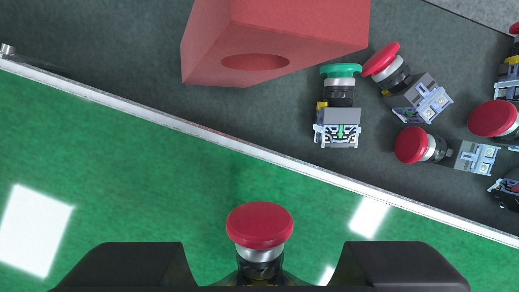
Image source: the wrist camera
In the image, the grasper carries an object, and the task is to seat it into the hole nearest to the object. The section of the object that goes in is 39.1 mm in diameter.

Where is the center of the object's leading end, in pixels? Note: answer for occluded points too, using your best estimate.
(259, 214)
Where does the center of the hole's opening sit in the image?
(255, 63)
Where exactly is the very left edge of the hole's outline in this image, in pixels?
(220, 63)
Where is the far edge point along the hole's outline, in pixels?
(255, 70)
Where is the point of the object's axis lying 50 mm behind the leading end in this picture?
(260, 283)
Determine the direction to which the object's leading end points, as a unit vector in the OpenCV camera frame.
[-0.01, -0.97, -0.25]
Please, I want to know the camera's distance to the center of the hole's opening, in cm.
13.3 cm
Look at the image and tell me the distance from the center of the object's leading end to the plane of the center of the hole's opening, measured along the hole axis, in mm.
87 mm
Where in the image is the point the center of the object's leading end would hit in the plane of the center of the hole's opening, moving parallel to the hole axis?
(258, 57)
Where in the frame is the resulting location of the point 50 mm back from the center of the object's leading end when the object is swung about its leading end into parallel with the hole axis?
(259, 291)
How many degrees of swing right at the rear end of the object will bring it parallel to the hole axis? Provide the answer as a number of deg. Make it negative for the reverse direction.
0
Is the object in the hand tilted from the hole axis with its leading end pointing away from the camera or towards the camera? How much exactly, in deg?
Towards, 7 degrees
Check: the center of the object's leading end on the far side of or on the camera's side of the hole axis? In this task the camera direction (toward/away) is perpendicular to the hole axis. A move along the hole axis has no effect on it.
Camera's side
